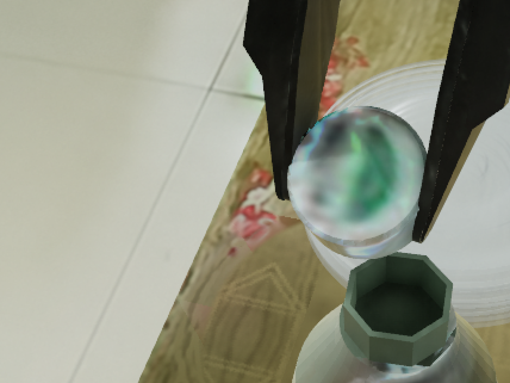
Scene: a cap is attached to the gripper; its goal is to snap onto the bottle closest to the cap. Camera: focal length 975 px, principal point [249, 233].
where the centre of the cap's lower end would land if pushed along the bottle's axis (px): [367, 242]
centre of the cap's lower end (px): [367, 192]
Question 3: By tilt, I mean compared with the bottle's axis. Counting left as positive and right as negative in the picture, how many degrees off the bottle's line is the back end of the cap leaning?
9°
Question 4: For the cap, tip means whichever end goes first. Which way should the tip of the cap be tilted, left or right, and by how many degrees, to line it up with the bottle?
Left, 9 degrees
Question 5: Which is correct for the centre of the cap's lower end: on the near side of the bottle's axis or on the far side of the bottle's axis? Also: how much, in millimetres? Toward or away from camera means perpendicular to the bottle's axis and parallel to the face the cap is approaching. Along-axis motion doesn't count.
far side, 14.5 mm
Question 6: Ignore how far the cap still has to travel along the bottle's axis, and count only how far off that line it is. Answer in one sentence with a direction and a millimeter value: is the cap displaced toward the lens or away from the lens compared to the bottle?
It is displaced 14.5 mm away from the lens.
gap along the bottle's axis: 18.5 mm
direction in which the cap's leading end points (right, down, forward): [0.27, 0.25, 0.93]
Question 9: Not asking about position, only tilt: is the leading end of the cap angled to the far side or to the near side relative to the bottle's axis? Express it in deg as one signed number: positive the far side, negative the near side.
+22
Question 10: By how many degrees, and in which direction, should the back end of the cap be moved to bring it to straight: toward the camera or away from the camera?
22°, away from the camera
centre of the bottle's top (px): [398, 294]
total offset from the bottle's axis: 16.2 mm
